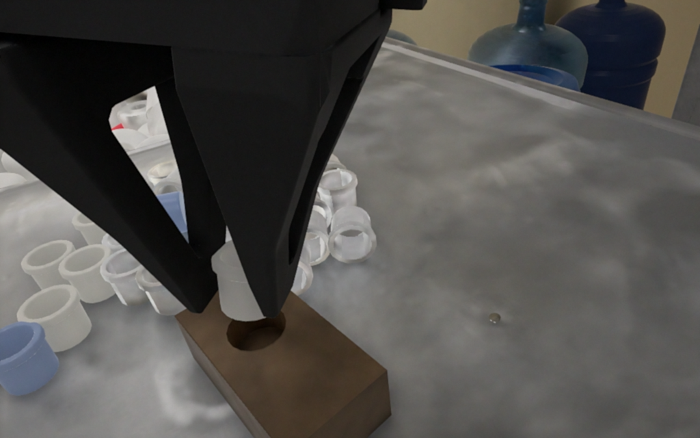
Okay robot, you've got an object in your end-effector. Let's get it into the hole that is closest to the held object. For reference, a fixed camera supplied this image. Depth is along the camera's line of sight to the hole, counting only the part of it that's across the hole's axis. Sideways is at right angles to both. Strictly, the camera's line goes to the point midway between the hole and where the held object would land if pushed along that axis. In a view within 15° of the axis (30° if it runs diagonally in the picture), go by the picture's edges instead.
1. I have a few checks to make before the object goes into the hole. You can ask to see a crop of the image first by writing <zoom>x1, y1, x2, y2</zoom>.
<zoom>200, 270, 330, 400</zoom>
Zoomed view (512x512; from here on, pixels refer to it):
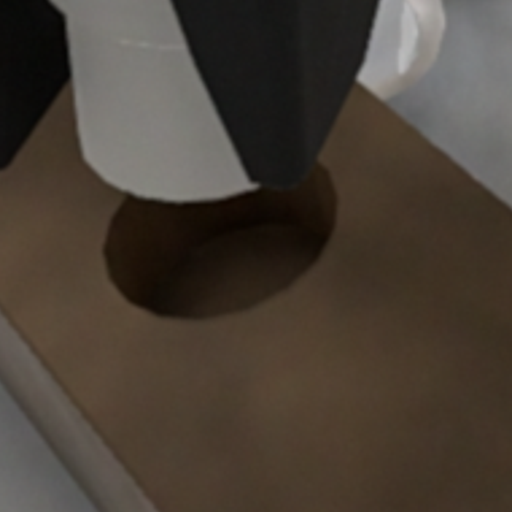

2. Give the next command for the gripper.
Swing the object's rear end 12° left and 5° towards the camera, pivoting on its bottom. Then guide it straight in.
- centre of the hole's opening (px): x=221, y=223
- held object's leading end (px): x=198, y=133
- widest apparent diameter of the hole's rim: 244 px
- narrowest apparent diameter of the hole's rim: 167 px
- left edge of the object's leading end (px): x=80, y=153
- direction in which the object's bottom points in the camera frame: [-0.06, 0.91, 0.42]
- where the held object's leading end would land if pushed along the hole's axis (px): x=226, y=223
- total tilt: 13°
